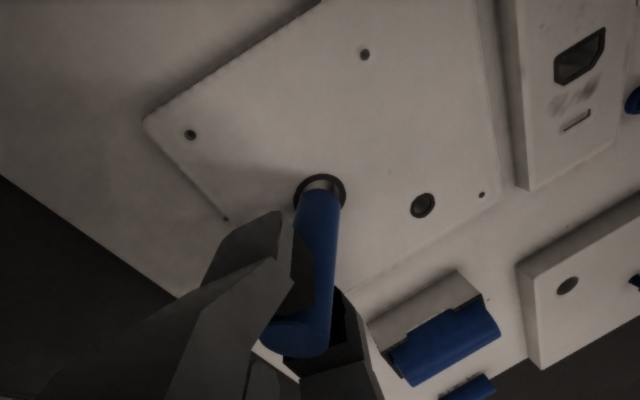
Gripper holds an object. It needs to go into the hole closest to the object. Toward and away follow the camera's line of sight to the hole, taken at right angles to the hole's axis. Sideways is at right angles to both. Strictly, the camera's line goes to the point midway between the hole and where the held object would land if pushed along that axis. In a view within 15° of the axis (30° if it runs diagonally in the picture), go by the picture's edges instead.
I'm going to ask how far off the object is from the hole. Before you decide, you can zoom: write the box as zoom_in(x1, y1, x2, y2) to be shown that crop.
zoom_in(220, 120, 470, 370)
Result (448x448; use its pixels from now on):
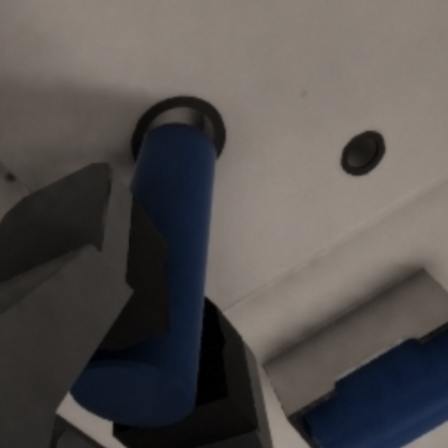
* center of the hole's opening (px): (179, 141)
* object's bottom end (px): (178, 152)
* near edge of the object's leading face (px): (162, 122)
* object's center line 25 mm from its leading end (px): (161, 241)
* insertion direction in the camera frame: [-0.24, -0.44, 0.87]
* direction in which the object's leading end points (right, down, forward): [0.12, -0.58, 0.81]
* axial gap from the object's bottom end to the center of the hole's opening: 5.4 mm
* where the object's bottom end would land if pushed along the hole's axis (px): (173, 141)
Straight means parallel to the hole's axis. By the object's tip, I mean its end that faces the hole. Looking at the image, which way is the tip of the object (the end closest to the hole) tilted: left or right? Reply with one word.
right
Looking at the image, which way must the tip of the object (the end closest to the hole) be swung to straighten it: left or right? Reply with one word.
left
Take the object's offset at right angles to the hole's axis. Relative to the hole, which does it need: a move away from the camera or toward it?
away
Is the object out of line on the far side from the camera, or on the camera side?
On the camera side, 0.8 mm.
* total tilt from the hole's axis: 22°
